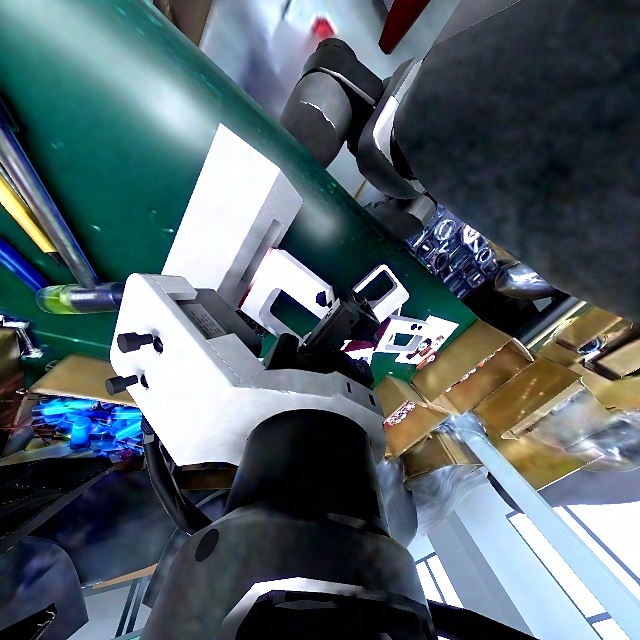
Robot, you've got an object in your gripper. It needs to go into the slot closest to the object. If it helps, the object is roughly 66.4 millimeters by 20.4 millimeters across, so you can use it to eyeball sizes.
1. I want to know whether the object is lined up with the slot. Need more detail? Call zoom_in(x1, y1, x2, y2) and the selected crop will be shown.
zoom_in(140, 150, 370, 380)
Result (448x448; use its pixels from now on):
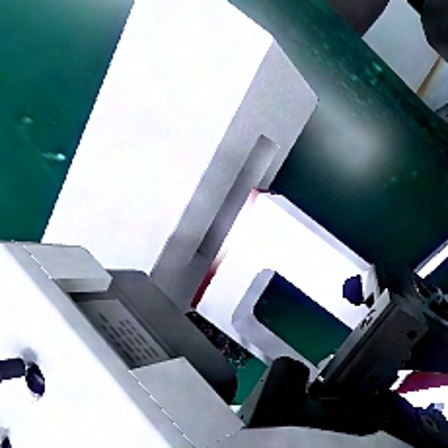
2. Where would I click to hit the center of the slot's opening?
(234, 206)
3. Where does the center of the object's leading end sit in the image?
(230, 249)
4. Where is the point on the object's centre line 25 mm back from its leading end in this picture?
(271, 281)
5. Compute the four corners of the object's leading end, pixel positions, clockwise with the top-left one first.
(253, 187), (273, 190), (213, 297), (189, 305)
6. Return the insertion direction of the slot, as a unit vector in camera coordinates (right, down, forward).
[-0.79, -0.61, 0.00]
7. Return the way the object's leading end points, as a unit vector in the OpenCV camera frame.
[-0.78, -0.62, 0.01]
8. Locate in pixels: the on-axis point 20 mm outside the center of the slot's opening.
(267, 232)
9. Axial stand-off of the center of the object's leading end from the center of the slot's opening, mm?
10.2 mm
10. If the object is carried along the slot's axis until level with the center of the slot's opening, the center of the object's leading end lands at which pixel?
(213, 236)
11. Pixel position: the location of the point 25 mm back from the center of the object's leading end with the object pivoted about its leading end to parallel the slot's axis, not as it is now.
(272, 281)
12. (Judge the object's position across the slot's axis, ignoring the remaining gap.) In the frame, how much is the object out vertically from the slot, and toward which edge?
16.8 mm, toward the bottom edge
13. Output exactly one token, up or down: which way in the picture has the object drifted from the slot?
down
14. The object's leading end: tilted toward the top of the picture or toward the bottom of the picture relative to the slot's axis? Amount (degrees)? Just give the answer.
1° up
